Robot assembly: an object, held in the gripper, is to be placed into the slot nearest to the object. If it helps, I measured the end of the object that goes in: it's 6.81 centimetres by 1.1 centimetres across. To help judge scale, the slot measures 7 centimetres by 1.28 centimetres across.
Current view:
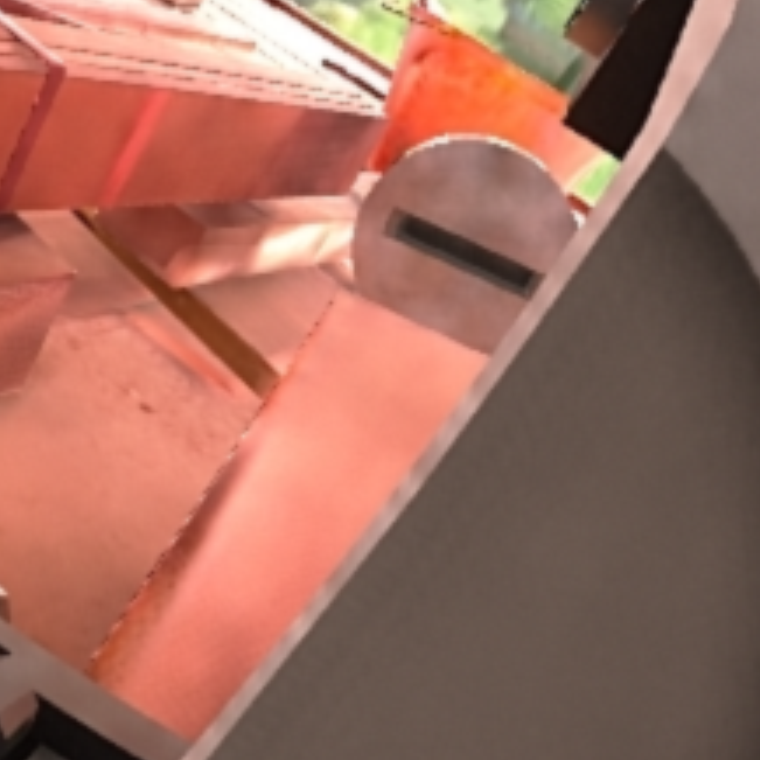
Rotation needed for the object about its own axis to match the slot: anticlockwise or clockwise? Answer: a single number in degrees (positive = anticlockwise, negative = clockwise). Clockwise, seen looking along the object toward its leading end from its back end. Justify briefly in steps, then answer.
Across its leading end, its midline runs from (333,302) to (545,401)
Matched to the slot, that would run from (333,303) to (545,400)
So it's rolled about 1° clockwise
Answer: 1
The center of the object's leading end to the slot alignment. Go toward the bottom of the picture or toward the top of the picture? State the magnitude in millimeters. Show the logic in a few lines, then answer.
Leading end at (440,352), slot at (466,255)
Gap along the axis ≈ 169.1 mm
Pushed straight in, it lands at (457,234)
Its miss has a component of 21.3 px toward the top of the picture
Scale that way ≈ 2.08 px/mm
Offset = 21.3 / 2.08 = 10.2 mm
Answer: 10.2 mm down
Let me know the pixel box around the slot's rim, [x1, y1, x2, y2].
[393, 212, 538, 297]
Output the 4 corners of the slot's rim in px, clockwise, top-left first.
(404,212), (538,274), (526,297), (393,237)
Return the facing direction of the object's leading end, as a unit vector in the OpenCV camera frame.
[0.21, -0.26, 0.94]
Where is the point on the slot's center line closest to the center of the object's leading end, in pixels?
(454,386)
